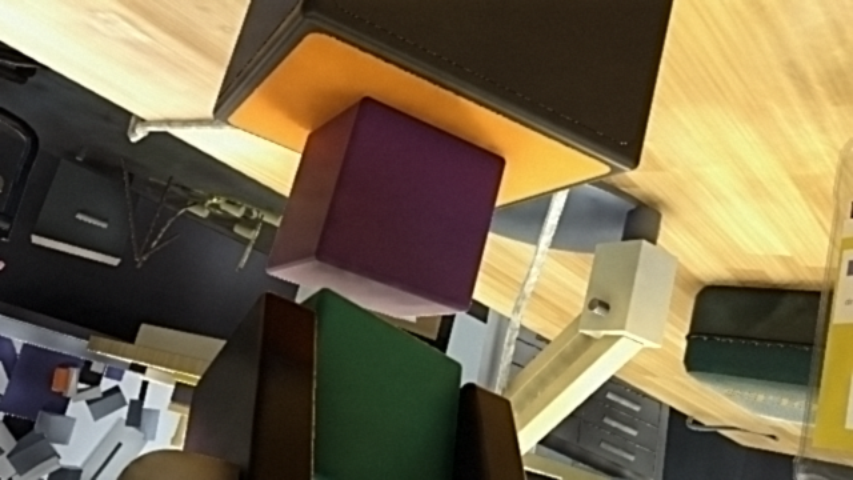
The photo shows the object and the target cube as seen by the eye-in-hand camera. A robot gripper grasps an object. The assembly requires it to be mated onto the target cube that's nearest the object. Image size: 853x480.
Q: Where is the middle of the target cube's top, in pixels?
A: (361, 292)
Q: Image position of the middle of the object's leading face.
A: (344, 356)
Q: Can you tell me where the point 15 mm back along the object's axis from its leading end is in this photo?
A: (325, 450)
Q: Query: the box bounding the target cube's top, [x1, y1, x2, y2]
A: [261, 258, 471, 319]
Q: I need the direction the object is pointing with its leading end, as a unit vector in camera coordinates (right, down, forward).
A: [0.10, -0.76, 0.64]
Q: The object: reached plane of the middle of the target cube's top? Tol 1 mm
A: No
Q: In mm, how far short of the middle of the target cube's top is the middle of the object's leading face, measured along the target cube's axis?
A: 10.5 mm
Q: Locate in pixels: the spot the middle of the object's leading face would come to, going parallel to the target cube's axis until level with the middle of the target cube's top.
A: (363, 287)
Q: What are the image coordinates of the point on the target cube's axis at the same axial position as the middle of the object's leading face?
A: (343, 358)
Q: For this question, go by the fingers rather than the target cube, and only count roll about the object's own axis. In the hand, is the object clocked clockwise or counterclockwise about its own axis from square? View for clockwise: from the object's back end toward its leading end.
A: Clockwise
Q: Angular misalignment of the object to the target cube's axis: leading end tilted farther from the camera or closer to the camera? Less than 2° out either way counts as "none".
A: Farther
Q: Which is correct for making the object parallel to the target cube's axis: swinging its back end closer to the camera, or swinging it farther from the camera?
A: Farther
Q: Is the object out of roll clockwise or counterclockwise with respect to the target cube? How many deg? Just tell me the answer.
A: Clockwise, 8.6°
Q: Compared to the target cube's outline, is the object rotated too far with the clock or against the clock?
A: with
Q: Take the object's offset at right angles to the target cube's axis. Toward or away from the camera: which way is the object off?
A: Toward the camera
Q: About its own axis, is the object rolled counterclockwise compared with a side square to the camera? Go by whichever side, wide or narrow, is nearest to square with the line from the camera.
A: No
